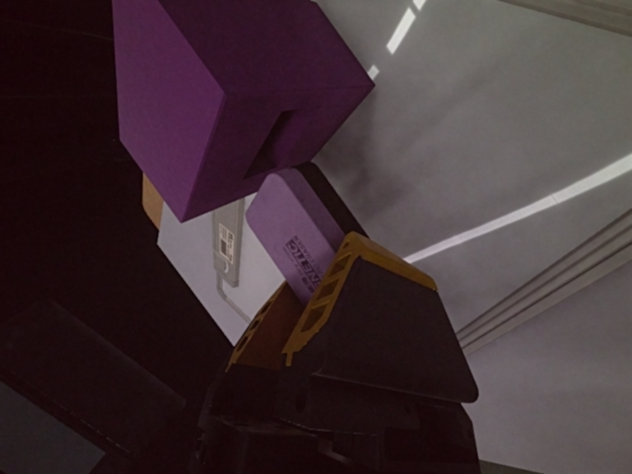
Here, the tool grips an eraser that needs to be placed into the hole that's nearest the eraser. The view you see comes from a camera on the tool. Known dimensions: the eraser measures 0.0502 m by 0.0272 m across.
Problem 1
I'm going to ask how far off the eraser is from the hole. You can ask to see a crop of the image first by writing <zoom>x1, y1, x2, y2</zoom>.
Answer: <zoom>120, 30, 410, 320</zoom>
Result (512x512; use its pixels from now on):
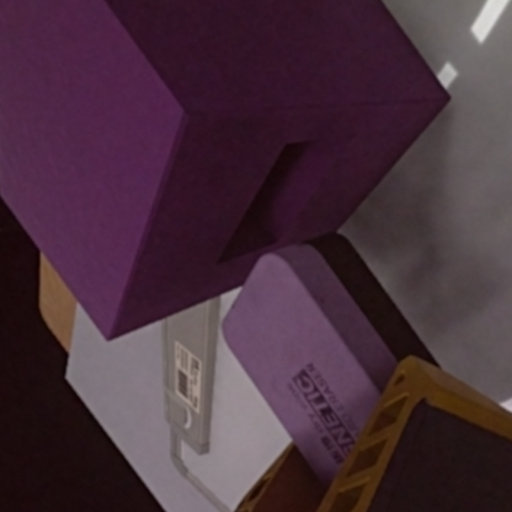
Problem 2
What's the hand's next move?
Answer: Tilt the eraser's tail end 4° farther from the camera, pivoting on its leading end. Shift the eraser 16 mm right and 11 mm closer to the camera. Then guide it straight in.
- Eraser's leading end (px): (270, 276)
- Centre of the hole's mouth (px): (280, 204)
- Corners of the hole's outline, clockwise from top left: (286, 142), (356, 133), (276, 243), (214, 265)
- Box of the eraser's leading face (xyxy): [221, 229, 322, 314]
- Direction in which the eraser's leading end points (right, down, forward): [-0.58, -0.81, 0.06]
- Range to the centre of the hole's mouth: 14.1 cm
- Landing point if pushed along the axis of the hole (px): (247, 245)
